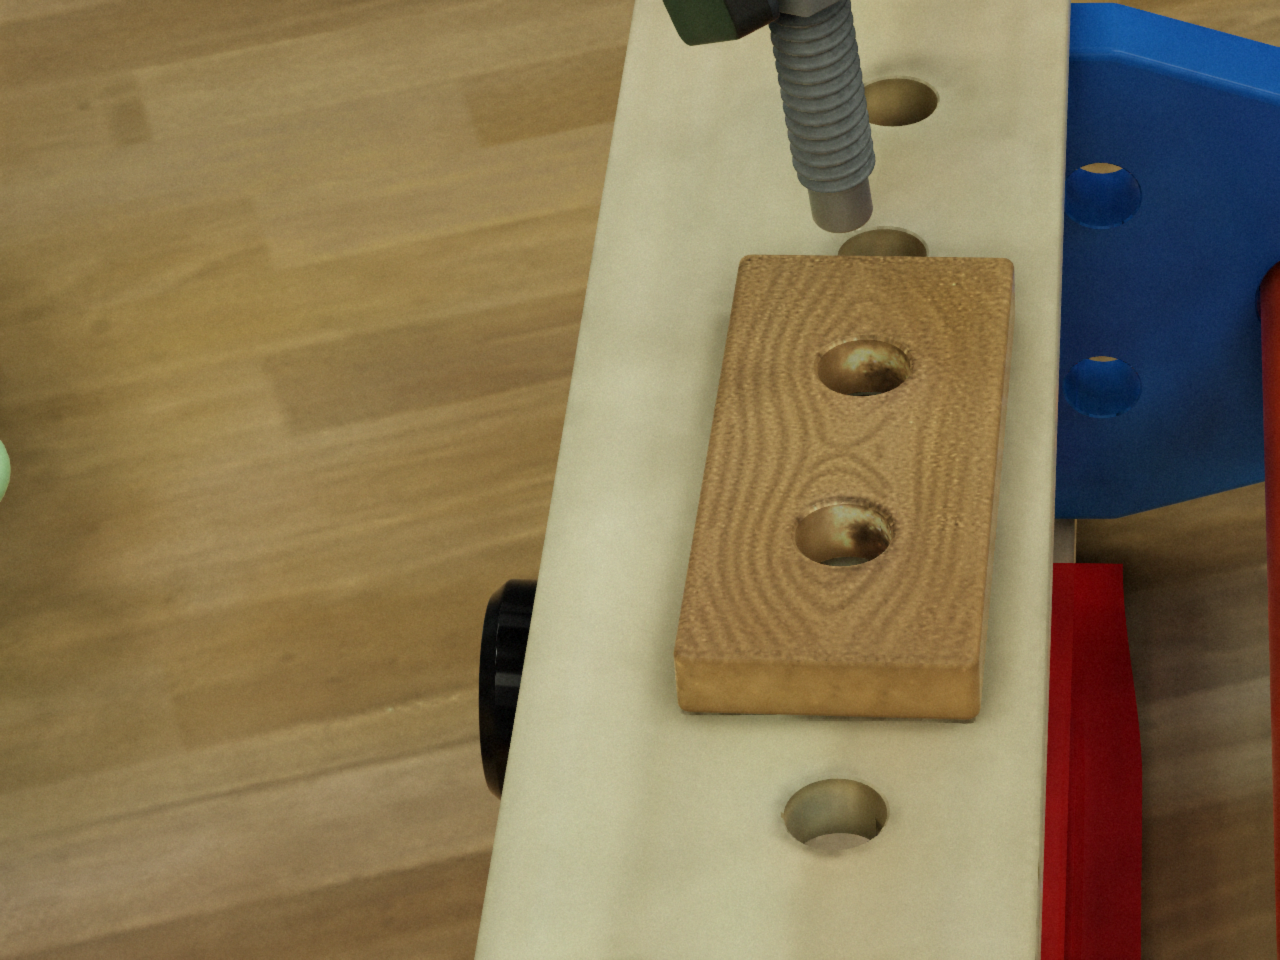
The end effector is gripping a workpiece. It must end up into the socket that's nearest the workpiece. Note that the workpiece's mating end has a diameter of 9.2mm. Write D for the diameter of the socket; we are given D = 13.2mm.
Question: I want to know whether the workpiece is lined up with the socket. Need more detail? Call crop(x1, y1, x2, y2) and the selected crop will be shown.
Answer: crop(570, 0, 1140, 570)
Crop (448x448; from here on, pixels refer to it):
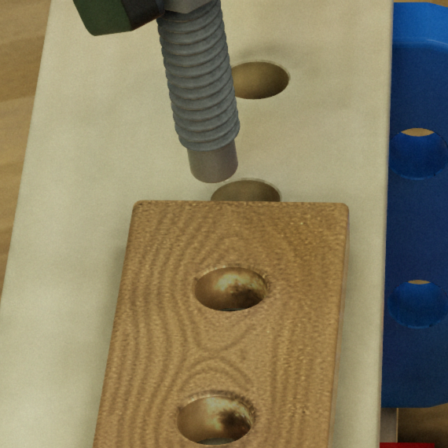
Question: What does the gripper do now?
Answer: Tilt the workpiece's tail end 5° to the right and 5° away from the viewer, pivoting on its bottom. Move the workpiece 2 mm to the right. Then slide it straight in.
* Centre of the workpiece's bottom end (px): (214, 168)
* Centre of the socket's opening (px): (230, 287)
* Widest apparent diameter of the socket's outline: 73 px
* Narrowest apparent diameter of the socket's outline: 45 px
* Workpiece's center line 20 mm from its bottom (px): (200, 81)
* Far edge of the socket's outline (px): (229, 264)
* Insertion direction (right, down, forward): [0.07, 0.77, 0.63]
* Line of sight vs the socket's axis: 52°
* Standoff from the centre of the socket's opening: 26 mm
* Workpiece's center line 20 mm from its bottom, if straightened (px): (209, 74)
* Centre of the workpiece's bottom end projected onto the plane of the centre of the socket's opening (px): (220, 284)
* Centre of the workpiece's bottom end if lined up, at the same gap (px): (225, 171)
